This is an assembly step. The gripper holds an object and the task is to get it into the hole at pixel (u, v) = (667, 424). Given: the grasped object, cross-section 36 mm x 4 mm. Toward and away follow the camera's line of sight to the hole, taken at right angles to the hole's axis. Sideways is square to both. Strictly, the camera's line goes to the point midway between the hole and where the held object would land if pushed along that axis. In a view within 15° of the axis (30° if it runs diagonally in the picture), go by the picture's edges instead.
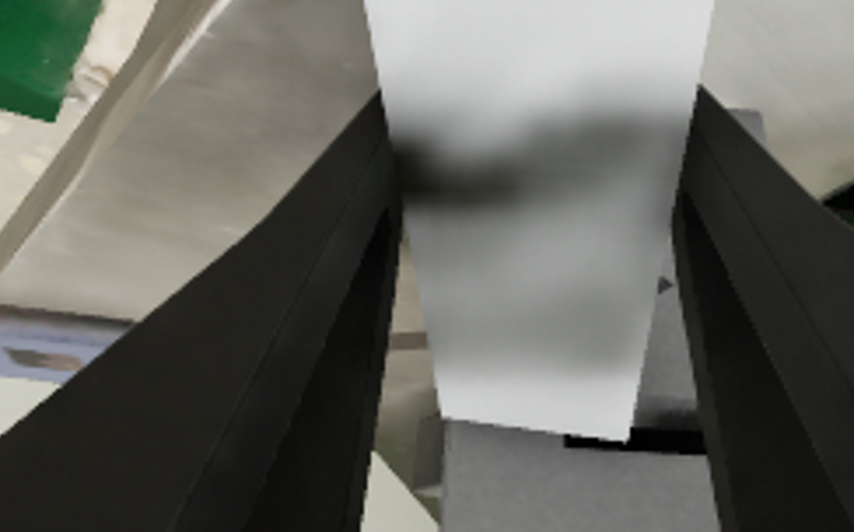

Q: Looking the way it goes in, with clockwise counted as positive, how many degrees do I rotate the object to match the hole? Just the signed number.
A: -5
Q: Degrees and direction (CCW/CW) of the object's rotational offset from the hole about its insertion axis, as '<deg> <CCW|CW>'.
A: 5 CW
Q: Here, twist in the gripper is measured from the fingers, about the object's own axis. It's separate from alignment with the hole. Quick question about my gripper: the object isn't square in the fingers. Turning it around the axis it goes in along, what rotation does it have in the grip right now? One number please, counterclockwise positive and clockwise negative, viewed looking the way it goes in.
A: -6°
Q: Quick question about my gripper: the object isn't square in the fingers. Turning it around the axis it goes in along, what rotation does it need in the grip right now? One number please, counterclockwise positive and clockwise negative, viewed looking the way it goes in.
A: 6°
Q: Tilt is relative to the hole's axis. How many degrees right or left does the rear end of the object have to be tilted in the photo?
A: 8° right.
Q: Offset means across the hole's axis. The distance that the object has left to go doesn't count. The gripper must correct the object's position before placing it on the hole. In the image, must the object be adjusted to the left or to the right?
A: To the right
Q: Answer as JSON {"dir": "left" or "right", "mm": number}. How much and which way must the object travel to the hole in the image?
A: {"dir": "right", "mm": 21}
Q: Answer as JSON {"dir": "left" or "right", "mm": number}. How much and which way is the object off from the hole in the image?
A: {"dir": "left", "mm": 21}
